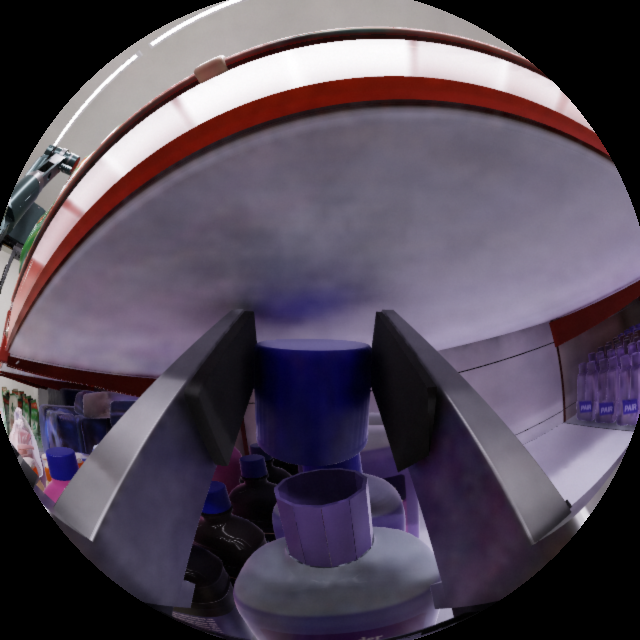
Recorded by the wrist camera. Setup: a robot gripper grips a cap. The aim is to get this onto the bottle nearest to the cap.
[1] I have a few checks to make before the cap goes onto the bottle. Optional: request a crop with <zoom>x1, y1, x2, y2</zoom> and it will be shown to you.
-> <zoom>130, 300, 430, 600</zoom>
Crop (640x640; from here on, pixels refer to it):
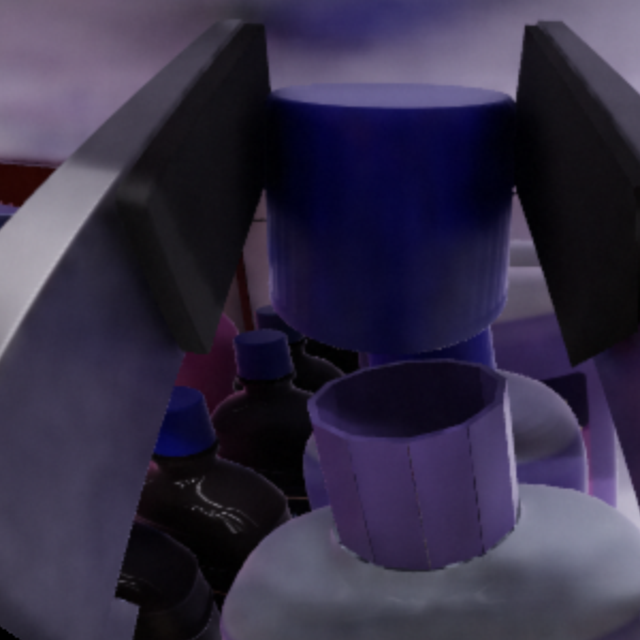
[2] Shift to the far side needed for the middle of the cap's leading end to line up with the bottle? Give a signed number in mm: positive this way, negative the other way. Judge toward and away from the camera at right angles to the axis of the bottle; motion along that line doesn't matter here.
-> -3
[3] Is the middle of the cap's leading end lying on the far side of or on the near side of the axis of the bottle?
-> far side
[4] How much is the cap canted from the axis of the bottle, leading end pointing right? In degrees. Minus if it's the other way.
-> -7
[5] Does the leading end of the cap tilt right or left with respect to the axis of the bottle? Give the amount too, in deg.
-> left, 7°
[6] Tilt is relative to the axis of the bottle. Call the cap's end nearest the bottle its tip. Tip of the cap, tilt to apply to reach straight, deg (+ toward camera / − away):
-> 16°
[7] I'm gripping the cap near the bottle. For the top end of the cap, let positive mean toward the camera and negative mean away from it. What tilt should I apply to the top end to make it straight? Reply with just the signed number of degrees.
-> -16
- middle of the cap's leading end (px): (388, 287)
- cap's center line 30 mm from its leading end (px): (390, 111)
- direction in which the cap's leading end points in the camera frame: [-0.02, 1.00, 0.00]
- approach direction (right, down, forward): [0.13, 0.95, -0.27]
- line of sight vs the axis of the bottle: 65°
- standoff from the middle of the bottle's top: 19 mm
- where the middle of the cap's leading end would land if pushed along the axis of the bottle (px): (403, 387)
